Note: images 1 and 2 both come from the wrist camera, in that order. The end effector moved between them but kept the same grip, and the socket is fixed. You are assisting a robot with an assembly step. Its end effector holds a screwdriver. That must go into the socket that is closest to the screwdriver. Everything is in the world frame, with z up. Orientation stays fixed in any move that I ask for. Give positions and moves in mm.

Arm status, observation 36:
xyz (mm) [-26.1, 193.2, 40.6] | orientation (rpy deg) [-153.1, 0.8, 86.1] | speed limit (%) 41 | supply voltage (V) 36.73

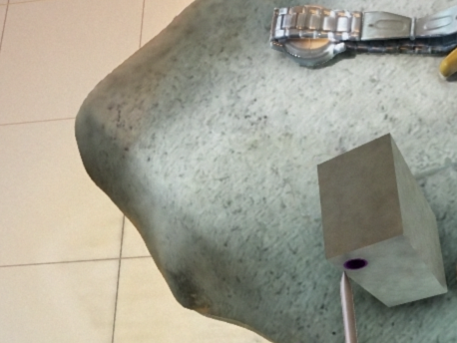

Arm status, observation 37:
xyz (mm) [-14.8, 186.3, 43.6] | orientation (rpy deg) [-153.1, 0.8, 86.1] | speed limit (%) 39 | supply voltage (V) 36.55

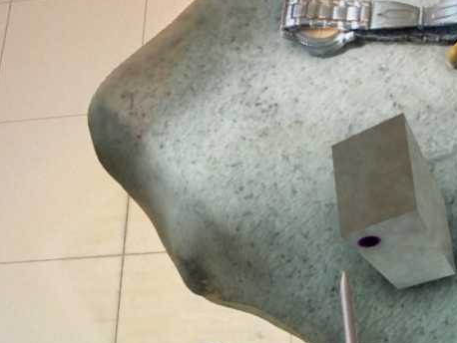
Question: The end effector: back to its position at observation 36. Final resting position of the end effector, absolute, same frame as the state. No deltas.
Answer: [-26.1, 193.2, 40.6]
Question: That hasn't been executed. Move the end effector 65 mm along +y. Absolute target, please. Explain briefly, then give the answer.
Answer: Now at [-14.8, 186.3, 43.6]
Move by [0.0, 65.0, 0.0]
x: -14.8 + 0.0 = -14.8
y: 186.3 + 65.0 = 251.3
z: 43.6 + 0.0 = 43.6
Final answer: [-14.8, 251.3, 43.6]
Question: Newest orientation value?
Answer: [-153.1, 0.8, 86.1]
